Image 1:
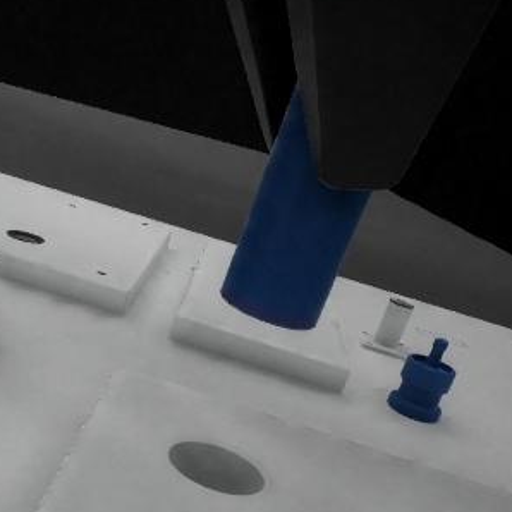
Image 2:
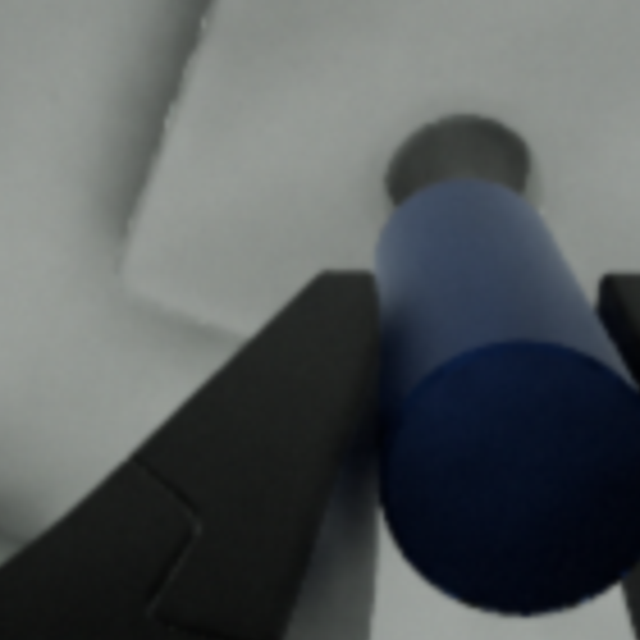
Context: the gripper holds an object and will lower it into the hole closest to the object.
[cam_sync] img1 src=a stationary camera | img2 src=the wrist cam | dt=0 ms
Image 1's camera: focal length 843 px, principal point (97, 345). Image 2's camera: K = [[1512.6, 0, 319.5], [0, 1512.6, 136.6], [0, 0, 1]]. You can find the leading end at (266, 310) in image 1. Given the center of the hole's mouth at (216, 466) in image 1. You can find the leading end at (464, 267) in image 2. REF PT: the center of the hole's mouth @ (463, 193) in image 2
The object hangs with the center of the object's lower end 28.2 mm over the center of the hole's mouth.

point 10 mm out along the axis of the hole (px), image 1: (235, 415)
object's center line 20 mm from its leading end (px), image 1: (314, 191)
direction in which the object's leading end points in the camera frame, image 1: [-0.30, 0.90, 0.33]
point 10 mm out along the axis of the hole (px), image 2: (470, 215)
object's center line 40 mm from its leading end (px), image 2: (505, 418)
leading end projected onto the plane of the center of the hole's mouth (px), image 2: (447, 195)
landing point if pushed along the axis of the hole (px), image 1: (212, 461)

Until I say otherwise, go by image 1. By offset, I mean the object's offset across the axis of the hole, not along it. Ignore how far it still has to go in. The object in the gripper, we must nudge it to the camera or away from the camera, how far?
To the camera, 1 mm.

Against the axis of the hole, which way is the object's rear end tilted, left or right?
right

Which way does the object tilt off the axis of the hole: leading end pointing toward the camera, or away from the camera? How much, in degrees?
toward, 1 deg

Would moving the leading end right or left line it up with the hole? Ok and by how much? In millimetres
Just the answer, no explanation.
right, 1 mm

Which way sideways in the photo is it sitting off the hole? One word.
left
